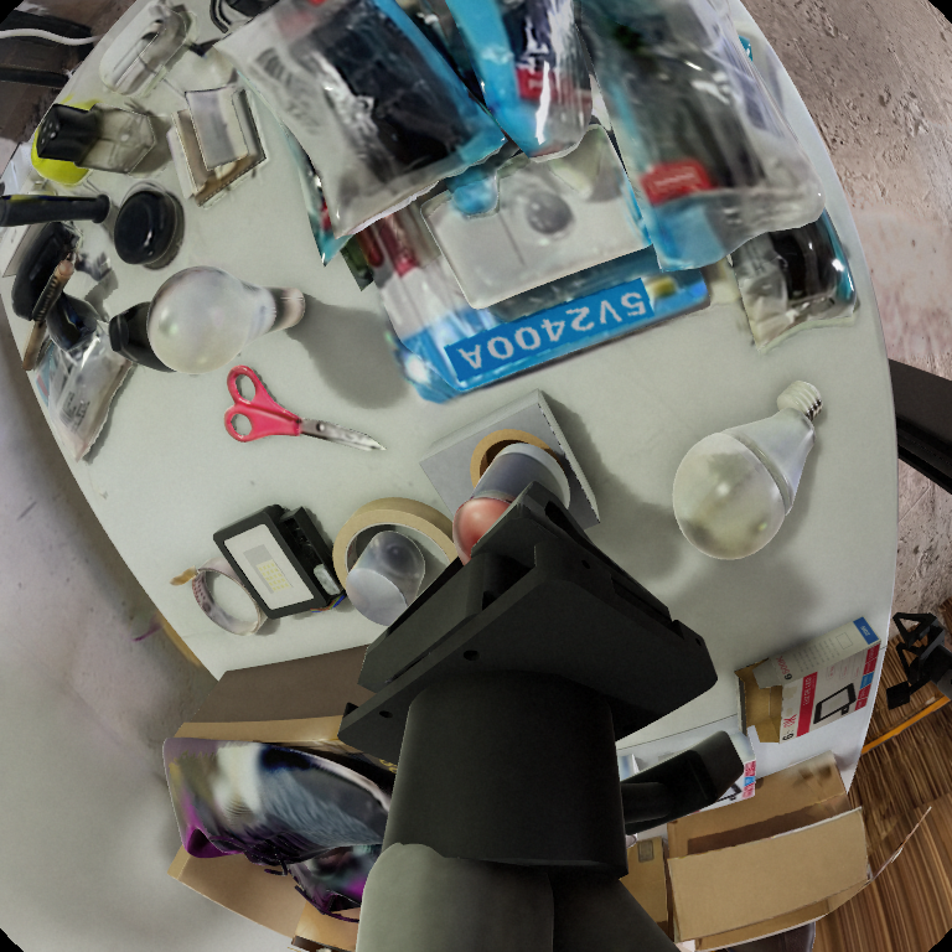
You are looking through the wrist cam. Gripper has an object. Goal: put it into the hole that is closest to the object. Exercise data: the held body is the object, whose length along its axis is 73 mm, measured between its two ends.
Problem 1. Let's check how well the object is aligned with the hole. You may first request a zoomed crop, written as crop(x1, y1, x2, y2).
crop(460, 410, 640, 590)
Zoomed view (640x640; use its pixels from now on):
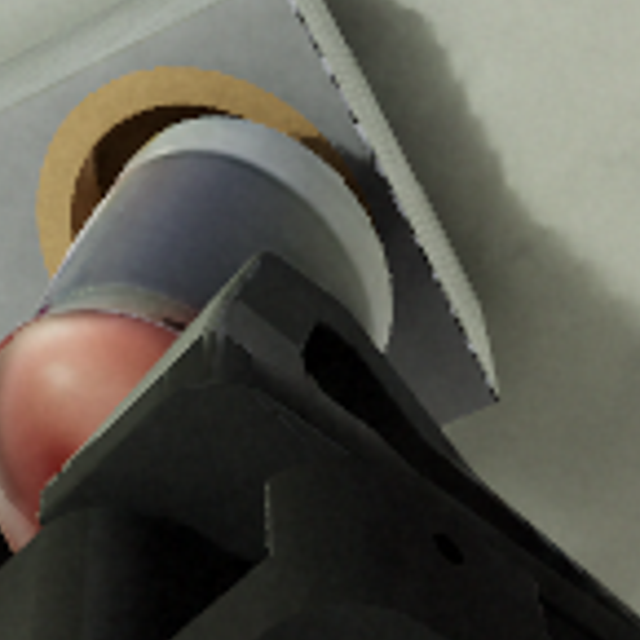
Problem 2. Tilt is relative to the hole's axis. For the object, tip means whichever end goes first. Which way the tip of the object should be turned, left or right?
It should be turned to the left.
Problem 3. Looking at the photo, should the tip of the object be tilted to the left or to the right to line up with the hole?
To the left.
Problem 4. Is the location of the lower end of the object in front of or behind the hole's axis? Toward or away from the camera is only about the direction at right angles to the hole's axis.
In front
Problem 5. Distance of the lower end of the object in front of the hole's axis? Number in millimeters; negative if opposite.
3.4
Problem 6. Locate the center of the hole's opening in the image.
(211, 253)
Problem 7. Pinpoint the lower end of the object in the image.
(250, 272)
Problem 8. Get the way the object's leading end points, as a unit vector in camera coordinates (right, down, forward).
[0.29, -0.34, 0.90]
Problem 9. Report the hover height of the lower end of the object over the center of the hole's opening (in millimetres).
12.9
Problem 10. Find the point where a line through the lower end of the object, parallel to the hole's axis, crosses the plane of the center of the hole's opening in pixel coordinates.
(253, 237)
